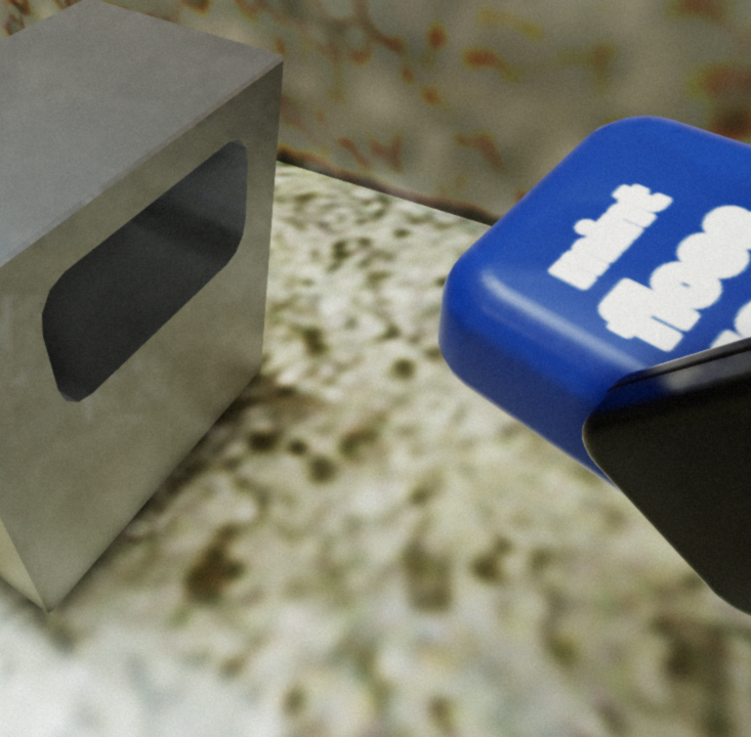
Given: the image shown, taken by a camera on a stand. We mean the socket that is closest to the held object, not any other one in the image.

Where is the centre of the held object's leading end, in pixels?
(514, 228)
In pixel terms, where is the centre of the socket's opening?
(160, 267)
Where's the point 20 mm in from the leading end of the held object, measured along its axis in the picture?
(689, 313)
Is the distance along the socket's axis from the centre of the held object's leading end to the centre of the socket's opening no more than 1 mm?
No
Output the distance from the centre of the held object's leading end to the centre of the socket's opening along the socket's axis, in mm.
38.1 mm
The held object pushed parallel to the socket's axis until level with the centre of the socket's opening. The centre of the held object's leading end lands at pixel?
(243, 131)
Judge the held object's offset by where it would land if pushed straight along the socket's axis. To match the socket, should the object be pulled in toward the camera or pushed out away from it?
Pulled in
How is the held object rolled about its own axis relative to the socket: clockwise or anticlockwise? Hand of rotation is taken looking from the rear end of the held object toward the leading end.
Anticlockwise
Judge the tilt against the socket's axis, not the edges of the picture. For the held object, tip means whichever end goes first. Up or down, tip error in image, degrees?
Up 7°
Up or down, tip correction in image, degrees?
Down 7°
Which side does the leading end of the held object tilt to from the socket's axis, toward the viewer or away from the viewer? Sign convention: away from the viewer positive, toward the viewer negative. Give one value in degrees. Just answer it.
12
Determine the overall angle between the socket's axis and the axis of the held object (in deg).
14 degrees
